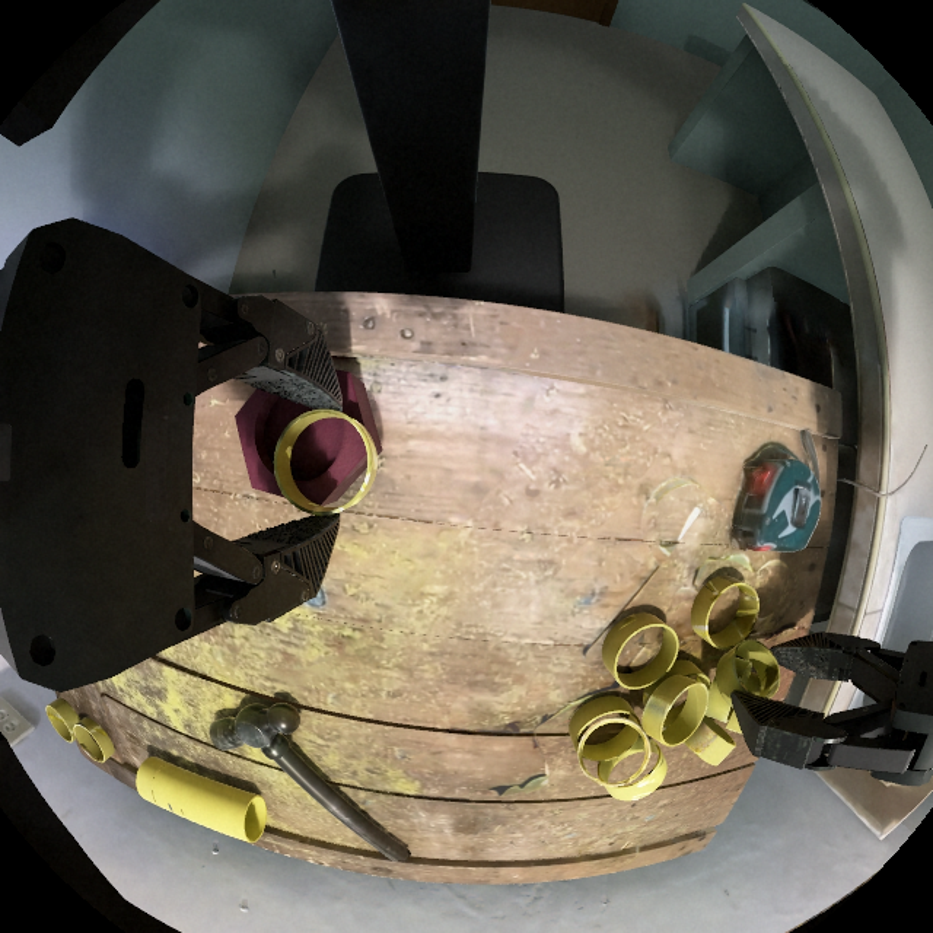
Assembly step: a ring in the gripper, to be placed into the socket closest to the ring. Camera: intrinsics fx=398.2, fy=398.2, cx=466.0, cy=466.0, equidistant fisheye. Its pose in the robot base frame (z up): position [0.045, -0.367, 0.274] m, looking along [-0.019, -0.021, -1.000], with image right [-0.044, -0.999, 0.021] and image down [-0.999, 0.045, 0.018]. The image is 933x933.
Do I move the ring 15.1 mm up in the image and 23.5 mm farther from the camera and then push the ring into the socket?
No. Tilt the ring's tail end 3° farther from the camera, pivoting on its leading end. Then make that move, and slide it straight in.
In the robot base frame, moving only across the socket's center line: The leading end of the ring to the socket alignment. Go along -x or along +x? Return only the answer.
+x
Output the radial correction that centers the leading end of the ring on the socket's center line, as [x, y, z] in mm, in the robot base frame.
[18.2, 21.2, 0.0]
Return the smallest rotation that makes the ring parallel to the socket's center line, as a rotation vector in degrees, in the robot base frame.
[-3, -1, 0]
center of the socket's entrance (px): (297,431)
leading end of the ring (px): (331,462)
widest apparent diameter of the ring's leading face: 97 px
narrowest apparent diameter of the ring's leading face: 90 px
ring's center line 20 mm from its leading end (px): (320,461)
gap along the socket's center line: 4.5 mm
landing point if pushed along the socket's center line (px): (333,462)
